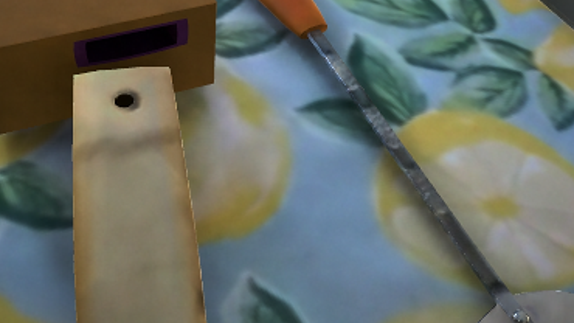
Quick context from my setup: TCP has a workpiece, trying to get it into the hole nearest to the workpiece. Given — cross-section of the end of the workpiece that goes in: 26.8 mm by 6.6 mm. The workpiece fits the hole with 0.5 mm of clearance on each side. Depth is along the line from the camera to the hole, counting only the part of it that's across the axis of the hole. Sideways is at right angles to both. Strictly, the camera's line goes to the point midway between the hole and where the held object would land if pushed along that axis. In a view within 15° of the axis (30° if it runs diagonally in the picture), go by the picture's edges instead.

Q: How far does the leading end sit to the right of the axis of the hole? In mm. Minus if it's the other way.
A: -7.4
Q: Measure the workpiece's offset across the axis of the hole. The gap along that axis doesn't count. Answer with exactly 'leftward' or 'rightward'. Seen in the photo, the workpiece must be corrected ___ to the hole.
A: rightward
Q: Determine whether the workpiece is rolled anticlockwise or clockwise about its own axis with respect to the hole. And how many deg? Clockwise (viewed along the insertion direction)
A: Anticlockwise, 2 deg
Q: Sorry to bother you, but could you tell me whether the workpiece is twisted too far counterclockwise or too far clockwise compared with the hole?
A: Counterclockwise
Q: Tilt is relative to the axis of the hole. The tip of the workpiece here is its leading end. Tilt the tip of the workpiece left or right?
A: Left
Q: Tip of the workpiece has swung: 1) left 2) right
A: 2
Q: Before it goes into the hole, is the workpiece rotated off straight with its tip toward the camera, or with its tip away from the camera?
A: It's rotated with its tip toward the camera.
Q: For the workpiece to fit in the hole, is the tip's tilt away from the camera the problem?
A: No
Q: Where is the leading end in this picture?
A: (120, 75)
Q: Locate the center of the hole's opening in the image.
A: (132, 44)
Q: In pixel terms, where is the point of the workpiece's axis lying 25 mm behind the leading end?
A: (126, 143)
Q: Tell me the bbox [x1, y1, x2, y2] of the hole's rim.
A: [85, 23, 177, 62]
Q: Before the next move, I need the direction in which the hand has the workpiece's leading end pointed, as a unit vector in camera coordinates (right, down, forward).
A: [-0.12, -0.78, 0.62]
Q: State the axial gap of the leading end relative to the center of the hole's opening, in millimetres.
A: 13.0 mm
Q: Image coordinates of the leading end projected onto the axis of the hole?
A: (147, 68)
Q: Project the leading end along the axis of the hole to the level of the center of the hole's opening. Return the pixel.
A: (106, 50)
